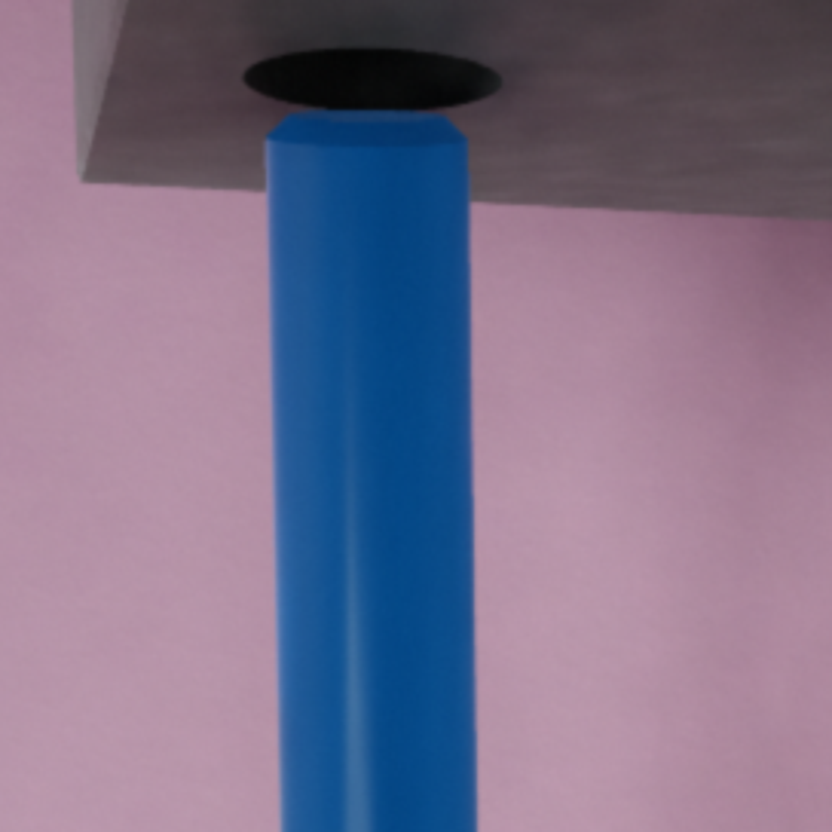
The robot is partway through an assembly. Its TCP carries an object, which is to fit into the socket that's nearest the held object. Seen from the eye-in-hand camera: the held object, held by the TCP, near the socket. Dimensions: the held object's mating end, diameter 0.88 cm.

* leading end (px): (367, 115)
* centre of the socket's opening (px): (373, 82)
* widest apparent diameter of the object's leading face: 205 px
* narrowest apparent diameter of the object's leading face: 16 px
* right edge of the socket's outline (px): (502, 84)
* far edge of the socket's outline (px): (373, 111)
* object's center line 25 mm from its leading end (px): (377, 722)
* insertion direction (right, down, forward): [0.00, -0.99, -0.12]
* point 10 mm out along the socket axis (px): (376, 355)
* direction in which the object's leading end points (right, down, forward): [0.01, -0.92, -0.40]
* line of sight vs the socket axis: 77 deg
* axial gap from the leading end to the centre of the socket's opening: 1 mm
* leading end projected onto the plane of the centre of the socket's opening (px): (366, 92)
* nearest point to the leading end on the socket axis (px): (373, 105)
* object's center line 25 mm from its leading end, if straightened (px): (373, 765)

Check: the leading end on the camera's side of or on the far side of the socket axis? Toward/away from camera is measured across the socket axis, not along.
far side

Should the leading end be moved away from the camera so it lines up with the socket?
no

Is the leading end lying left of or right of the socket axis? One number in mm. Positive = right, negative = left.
0

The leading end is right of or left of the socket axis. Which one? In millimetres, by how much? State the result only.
0 mm

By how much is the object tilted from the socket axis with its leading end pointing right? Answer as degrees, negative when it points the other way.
0

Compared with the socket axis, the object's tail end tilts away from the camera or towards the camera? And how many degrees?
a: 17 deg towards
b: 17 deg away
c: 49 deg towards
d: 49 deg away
b

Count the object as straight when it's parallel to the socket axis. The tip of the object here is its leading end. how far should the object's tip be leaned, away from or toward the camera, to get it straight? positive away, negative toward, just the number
+17°
